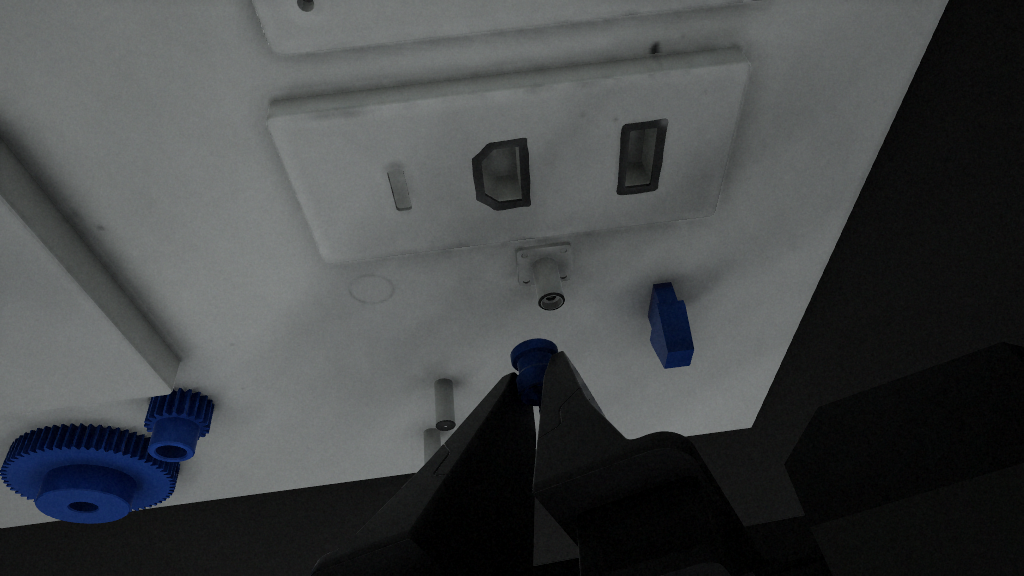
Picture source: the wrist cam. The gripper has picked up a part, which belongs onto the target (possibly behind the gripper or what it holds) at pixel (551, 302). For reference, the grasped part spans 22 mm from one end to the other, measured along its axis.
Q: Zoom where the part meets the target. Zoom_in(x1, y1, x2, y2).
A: zoom_in(430, 280, 590, 440)
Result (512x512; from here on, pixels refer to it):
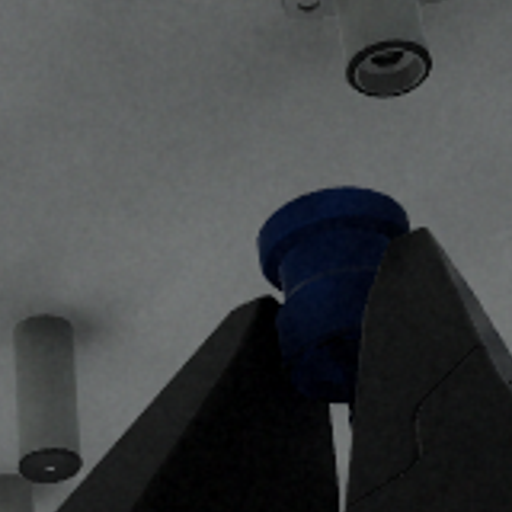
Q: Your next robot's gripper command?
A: Shift the part 8 mm right and 3 mm closer to the camera. Then push it straight on.
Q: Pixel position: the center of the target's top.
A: [389, 72]
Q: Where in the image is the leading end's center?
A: [331, 229]
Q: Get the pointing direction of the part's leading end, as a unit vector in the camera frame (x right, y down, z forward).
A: [-0.14, -0.76, 0.64]
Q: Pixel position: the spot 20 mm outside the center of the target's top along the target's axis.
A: [423, 241]
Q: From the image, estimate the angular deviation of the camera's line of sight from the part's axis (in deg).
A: 56 degrees
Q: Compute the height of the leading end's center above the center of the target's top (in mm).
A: 14 mm
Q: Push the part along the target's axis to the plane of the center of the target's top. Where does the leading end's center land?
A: [311, 109]
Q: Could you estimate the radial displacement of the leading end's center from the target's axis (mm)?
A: 9 mm
